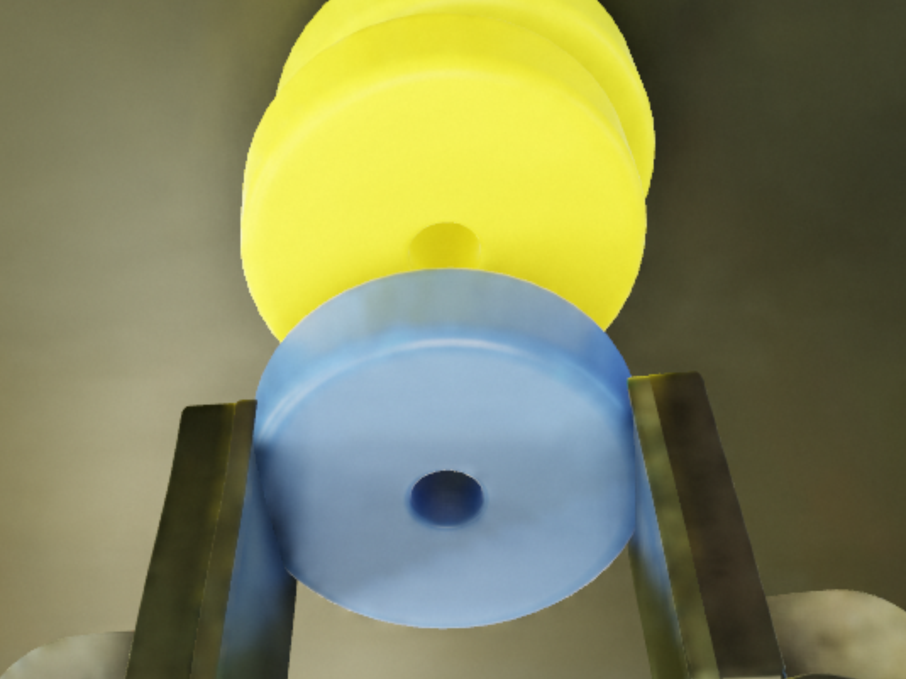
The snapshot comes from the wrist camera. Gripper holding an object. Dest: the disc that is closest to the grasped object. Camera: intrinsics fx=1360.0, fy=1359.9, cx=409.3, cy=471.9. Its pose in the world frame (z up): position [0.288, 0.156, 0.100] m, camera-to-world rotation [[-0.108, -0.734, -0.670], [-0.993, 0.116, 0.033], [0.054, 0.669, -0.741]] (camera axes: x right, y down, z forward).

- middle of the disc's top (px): (445, 255)
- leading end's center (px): (444, 422)
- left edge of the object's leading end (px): (257, 438)
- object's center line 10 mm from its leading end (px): (446, 493)
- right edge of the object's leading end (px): (636, 405)
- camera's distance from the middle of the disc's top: 12.2 cm
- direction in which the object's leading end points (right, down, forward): [0.00, -0.67, 0.75]
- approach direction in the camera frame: [-0.05, -0.67, 0.74]
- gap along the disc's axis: 3 mm
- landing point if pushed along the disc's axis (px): (442, 402)
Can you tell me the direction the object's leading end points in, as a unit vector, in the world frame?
[-0.01, -0.06, -1.00]
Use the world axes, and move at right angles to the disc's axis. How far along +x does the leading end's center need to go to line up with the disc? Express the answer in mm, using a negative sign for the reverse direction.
17
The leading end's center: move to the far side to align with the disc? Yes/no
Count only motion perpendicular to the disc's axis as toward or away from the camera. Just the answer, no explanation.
no
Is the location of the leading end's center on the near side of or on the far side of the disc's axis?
far side
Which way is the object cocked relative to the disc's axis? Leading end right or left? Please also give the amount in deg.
3 degrees right
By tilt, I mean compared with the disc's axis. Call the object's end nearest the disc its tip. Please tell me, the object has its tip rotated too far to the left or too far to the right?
Too far to the right.
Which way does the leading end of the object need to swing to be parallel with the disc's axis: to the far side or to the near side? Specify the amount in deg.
1 degree to the near side
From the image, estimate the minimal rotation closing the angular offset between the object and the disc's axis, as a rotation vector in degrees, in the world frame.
[3, -1, 0]
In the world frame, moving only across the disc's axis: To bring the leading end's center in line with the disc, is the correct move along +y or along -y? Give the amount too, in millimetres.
2 mm -y
